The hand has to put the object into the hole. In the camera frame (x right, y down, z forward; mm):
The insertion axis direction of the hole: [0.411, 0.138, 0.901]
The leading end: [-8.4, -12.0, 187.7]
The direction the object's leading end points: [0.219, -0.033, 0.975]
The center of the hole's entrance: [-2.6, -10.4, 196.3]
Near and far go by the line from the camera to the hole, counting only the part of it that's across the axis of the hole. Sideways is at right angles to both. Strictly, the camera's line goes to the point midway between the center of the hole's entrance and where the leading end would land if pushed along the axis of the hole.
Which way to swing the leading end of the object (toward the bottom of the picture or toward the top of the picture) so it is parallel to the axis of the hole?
down

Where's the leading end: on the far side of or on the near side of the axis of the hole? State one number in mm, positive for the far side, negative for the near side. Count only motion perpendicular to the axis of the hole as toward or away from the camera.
1.6

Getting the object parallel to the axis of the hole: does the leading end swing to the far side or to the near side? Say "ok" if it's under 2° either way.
near side
